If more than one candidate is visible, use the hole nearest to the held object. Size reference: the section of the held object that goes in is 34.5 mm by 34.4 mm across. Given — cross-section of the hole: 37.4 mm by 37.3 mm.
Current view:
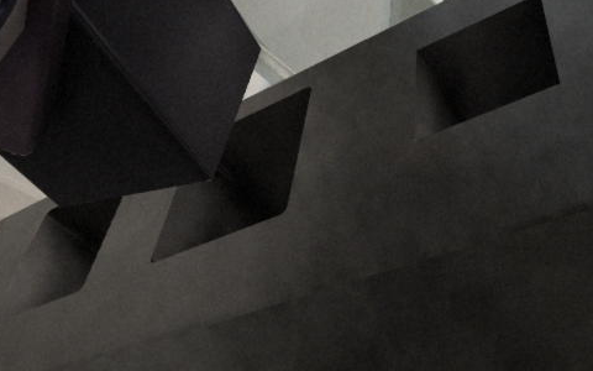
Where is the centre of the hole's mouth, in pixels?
(233, 171)
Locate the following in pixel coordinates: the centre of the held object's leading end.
(166, 126)
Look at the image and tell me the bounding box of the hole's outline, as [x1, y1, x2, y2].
[148, 84, 312, 264]
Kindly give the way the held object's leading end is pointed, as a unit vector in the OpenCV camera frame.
[0.40, 0.68, 0.62]
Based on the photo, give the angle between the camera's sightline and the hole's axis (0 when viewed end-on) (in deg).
62
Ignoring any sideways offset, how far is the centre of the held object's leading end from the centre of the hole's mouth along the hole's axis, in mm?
23.0 mm
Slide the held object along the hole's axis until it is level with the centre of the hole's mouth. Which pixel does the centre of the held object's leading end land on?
(245, 197)
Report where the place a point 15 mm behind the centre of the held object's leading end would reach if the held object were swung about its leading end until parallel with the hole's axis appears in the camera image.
(105, 72)
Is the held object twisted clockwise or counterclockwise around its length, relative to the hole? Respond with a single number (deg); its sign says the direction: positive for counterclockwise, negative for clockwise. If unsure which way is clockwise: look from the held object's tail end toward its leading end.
-4
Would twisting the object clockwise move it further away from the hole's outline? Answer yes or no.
Yes
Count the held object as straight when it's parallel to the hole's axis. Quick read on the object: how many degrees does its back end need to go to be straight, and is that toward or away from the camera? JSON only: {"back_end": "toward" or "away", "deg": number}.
{"back_end": "away", "deg": 8}
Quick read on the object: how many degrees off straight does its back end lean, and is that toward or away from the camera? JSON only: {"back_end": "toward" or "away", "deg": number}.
{"back_end": "toward", "deg": 8}
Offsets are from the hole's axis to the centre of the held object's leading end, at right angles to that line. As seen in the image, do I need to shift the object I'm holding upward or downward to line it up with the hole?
upward
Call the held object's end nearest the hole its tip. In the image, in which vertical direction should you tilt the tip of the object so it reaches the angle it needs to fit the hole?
Up
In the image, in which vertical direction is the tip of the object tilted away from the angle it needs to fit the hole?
Down
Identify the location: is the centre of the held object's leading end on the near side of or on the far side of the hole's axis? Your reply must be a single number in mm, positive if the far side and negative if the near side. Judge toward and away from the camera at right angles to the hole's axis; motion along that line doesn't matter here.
-11.6
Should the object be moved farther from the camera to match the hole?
Yes
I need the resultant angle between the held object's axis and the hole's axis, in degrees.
11
